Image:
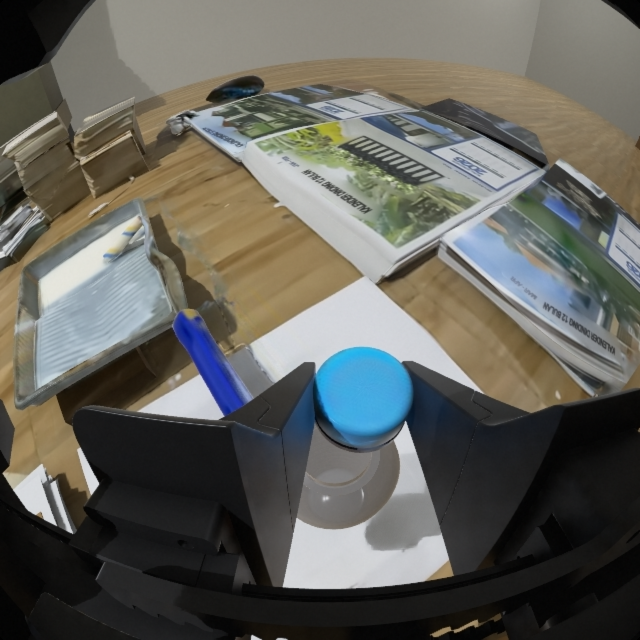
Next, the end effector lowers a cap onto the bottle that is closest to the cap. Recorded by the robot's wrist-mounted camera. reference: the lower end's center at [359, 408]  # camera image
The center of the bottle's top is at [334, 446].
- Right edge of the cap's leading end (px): [404, 407]
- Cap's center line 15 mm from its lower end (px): [364, 388]
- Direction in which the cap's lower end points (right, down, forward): [0.00, 0.66, 0.75]

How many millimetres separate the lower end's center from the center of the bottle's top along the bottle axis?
Hard to tell from nearly end-on: about 0 to 9 mm. A side view would help.
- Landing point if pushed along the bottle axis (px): [358, 412]

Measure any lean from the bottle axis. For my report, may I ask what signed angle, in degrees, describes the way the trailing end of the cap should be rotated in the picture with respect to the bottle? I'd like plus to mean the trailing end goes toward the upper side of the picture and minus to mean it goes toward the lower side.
-7°

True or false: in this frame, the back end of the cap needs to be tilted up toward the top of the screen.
False

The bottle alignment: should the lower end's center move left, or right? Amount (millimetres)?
Left, 9 mm

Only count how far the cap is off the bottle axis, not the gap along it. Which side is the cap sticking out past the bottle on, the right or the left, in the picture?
right

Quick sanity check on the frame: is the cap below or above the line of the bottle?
Above

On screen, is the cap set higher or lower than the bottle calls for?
higher
